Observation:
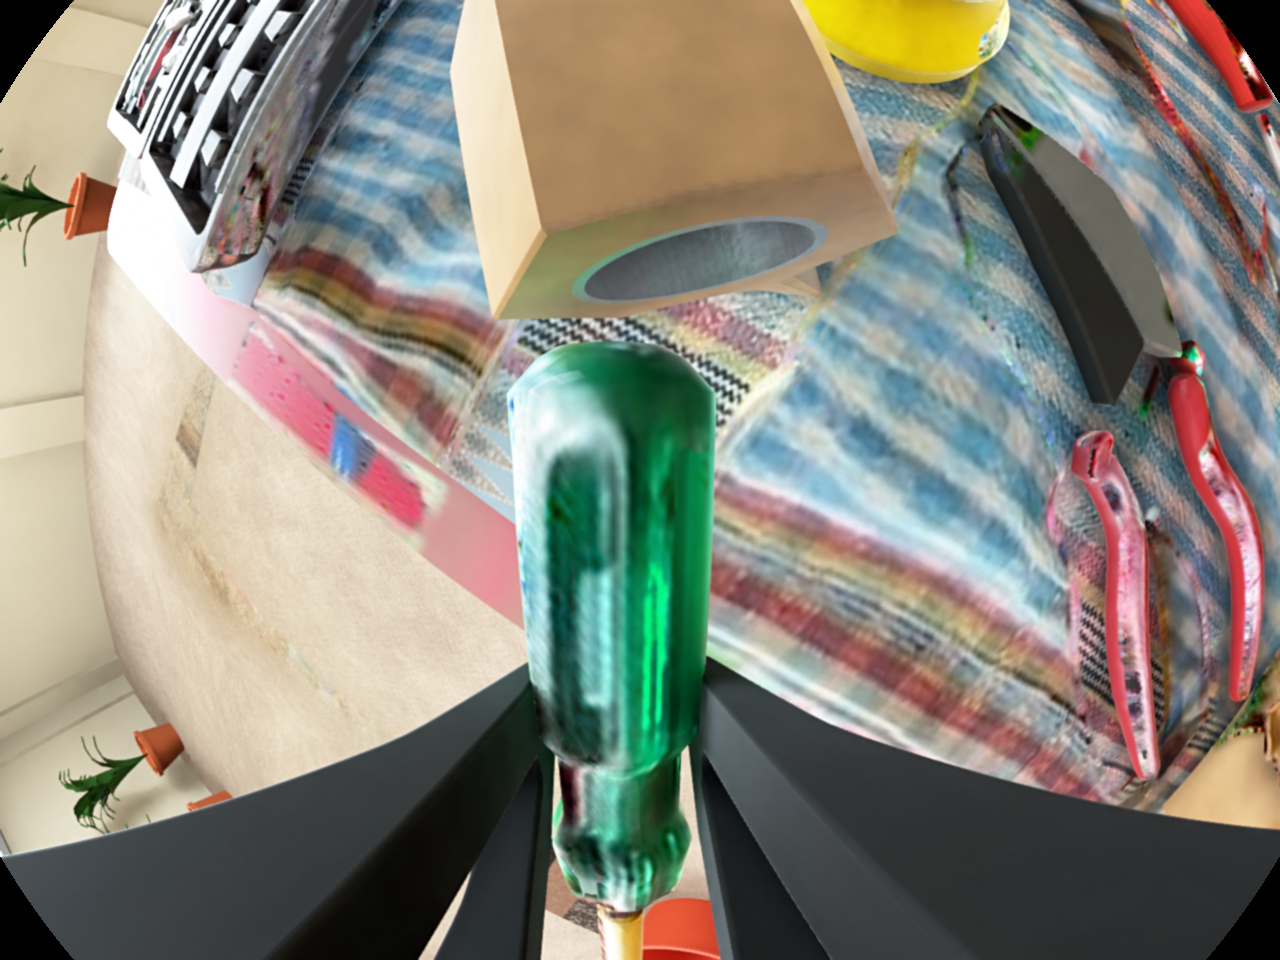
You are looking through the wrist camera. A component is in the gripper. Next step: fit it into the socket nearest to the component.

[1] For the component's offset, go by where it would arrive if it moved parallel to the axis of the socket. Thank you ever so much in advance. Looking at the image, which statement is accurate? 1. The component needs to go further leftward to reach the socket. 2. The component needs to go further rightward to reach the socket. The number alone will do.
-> 2
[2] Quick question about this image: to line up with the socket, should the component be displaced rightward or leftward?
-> It should be displaced rightward.
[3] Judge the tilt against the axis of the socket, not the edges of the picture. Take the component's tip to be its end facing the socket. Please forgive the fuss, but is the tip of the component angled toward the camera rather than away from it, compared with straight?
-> No
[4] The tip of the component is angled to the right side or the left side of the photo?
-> It is angled to the right side.
